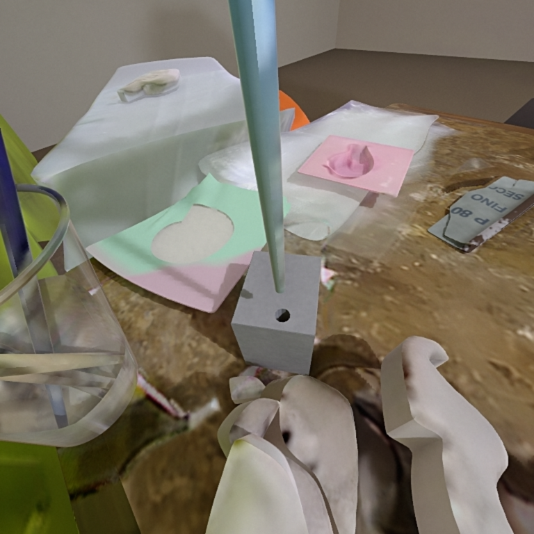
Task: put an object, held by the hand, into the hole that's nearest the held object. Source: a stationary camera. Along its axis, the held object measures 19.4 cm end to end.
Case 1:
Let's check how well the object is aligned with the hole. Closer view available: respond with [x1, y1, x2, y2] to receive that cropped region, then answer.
[220, 240, 350, 370]
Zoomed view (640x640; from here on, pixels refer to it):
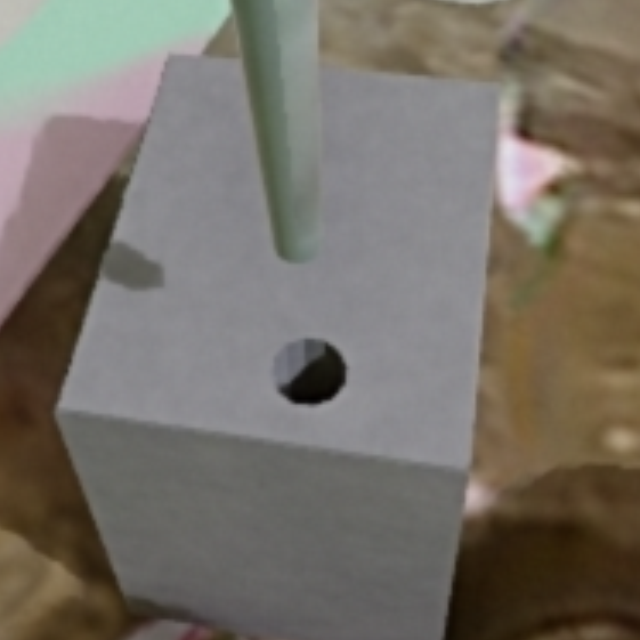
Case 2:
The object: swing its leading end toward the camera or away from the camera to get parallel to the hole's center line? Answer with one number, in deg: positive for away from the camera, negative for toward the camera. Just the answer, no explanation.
0.6
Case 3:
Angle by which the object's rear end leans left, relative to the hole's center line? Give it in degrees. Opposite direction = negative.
1.0
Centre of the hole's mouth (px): (308, 371)
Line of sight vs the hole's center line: 29.9 deg
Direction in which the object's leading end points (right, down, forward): [0.09, 0.66, 0.75]
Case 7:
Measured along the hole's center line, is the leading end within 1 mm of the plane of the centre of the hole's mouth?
No
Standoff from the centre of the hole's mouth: 17 mm
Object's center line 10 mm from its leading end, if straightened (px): (292, 152)
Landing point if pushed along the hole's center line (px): (304, 365)
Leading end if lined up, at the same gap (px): (302, 249)
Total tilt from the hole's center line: 1.1 deg
